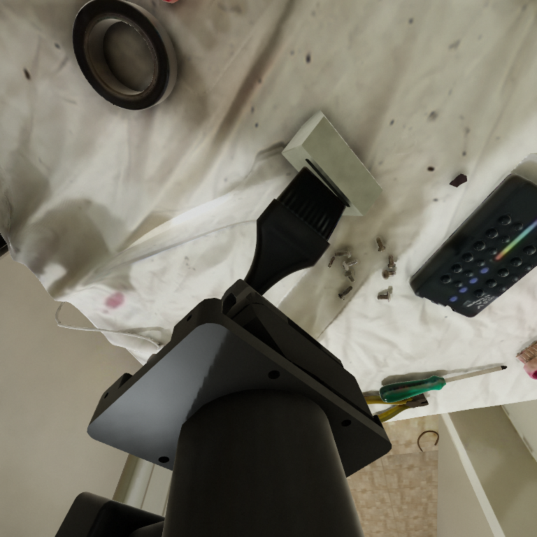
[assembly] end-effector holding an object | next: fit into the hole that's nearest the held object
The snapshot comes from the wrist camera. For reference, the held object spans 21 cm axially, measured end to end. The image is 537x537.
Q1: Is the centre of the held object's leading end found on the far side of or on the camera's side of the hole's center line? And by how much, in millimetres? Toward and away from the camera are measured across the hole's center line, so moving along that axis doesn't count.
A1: far side, 0.2 mm
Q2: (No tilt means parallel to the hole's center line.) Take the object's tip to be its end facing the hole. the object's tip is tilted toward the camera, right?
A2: yes
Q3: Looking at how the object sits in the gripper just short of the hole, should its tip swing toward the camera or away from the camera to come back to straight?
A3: Its tip should swing 6° away from the camera.
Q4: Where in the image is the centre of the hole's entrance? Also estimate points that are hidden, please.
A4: [328, 184]
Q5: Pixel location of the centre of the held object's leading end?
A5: [326, 186]
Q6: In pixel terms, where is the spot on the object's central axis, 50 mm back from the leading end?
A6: [281, 247]
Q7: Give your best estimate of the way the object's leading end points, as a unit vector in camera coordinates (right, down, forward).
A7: [0.59, -0.81, 0.00]
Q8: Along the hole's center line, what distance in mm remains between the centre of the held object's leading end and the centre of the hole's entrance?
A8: 2.0 mm
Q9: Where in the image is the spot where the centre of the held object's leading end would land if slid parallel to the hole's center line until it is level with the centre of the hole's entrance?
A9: [328, 184]
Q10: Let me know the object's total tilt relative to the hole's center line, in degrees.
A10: 6 deg
